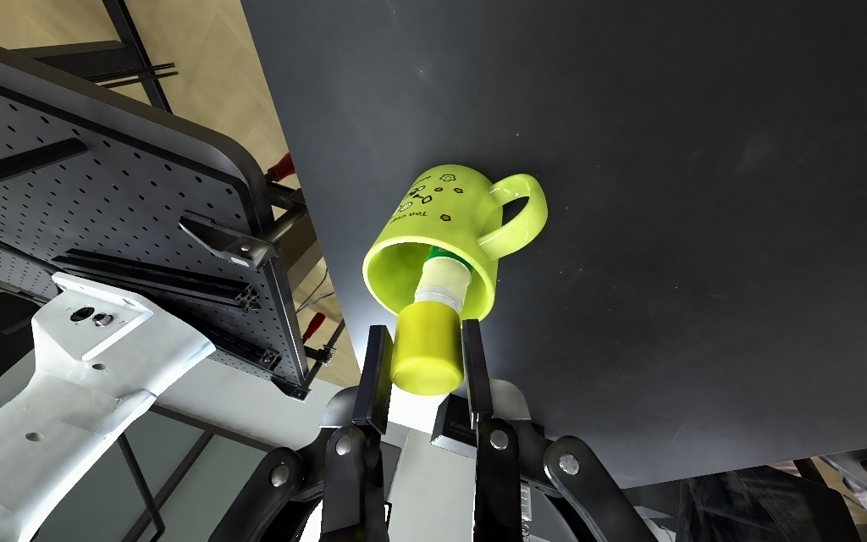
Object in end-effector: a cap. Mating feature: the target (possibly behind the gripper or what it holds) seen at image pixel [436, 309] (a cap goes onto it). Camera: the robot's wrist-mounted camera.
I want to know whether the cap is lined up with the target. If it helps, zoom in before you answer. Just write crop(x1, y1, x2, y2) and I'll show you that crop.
crop(330, 250, 520, 440)
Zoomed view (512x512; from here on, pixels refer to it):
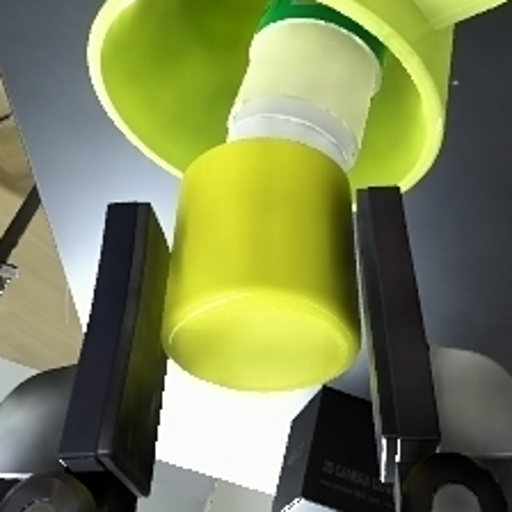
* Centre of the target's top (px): (286, 159)
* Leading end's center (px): (265, 194)
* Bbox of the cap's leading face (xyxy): [180, 137, 350, 243]
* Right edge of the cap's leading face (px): (347, 205)
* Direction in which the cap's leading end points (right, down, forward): [0.01, -0.65, 0.76]
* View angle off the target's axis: 55 degrees
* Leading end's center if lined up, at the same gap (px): (270, 210)
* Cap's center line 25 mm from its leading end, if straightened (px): (223, 325)
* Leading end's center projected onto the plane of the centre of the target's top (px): (282, 142)

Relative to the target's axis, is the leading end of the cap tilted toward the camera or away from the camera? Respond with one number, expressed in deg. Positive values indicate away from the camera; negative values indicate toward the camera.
7

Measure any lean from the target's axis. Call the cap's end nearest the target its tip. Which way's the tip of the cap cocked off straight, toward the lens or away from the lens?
Away

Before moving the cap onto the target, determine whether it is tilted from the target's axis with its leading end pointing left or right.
Left

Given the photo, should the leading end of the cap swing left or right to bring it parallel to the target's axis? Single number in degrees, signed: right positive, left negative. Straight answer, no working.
13

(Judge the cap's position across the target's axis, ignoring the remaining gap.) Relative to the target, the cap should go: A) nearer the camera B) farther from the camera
B

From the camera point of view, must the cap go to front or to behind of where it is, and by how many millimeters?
To behind, 4.7 mm
